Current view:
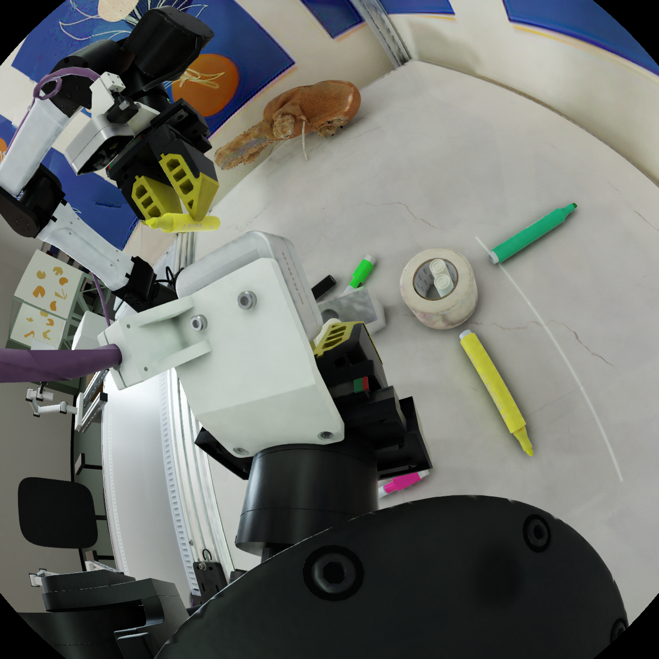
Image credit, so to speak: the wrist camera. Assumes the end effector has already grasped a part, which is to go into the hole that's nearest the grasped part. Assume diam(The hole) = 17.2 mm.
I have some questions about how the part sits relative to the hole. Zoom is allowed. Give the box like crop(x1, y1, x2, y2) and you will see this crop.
crop(270, 260, 370, 360)
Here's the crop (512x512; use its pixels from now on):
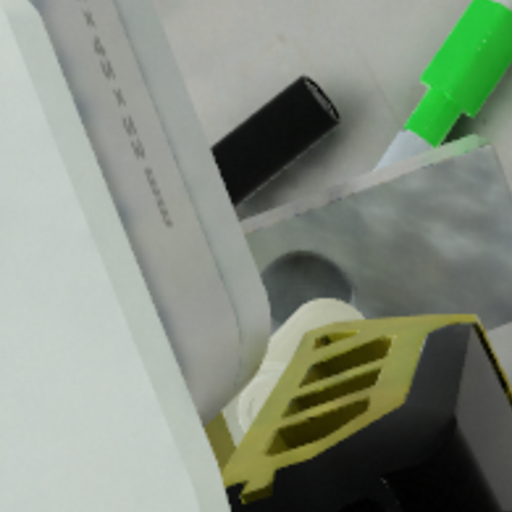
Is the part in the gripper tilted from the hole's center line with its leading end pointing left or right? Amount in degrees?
Can't tell exactly from this view: somewhere between 23° left and 22° right. I'd look again from closer, or from another side.
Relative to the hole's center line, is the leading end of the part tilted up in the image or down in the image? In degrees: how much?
Hard to tell from this view: probably between 19° up and 26° down. I'd look again from closer, or from another side.
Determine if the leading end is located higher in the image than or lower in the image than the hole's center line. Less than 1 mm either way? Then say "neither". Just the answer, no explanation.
Lower
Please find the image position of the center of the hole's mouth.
(303, 303)
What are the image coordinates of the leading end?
(329, 345)
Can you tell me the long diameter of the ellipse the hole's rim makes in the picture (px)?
105
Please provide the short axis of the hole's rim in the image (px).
103
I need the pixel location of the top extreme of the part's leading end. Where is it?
(328, 297)
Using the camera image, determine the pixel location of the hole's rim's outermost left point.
(250, 303)
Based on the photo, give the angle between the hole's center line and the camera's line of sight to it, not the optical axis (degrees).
9
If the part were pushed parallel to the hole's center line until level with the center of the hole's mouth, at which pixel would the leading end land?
(328, 336)
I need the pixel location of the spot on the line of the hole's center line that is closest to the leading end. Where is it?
(302, 310)
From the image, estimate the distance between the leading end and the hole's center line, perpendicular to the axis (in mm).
6.9
